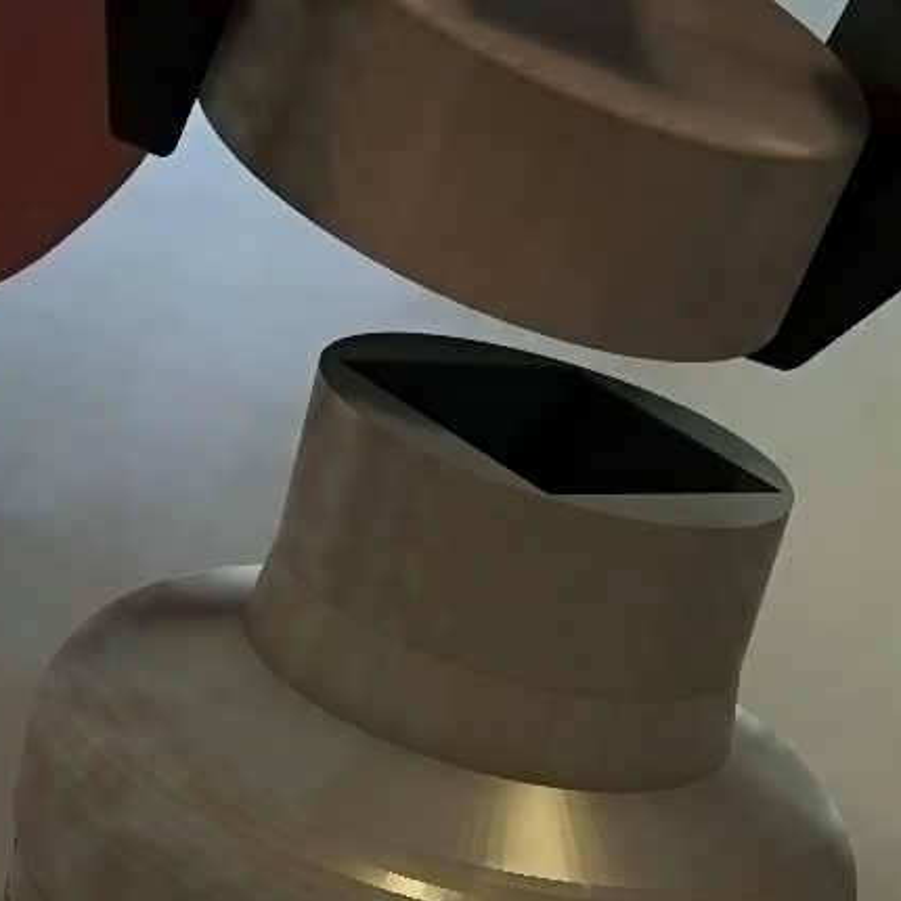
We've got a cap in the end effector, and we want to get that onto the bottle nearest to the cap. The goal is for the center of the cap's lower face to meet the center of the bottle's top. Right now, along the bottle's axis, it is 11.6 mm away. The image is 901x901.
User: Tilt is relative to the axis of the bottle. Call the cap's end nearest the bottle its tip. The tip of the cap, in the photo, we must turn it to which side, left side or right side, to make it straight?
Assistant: right
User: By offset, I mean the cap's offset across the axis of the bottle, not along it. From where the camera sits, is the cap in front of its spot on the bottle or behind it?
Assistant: behind
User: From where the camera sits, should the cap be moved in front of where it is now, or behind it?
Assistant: in front
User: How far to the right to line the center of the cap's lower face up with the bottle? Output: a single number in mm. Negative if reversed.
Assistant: 7.6
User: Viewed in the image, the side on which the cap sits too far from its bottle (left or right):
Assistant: Left
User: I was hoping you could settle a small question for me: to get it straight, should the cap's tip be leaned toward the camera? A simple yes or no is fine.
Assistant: Yes
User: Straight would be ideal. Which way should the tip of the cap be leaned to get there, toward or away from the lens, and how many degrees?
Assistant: Toward the lens, 8°
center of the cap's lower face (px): [499, 190]
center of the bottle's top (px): [561, 425]
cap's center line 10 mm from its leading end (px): [556, 46]
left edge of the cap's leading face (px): [200, 57]
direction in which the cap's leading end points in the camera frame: [-0.43, 0.74, 0.52]
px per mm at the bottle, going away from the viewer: 4.4
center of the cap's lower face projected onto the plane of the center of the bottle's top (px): [454, 361]
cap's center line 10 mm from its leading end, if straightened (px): [539, 34]
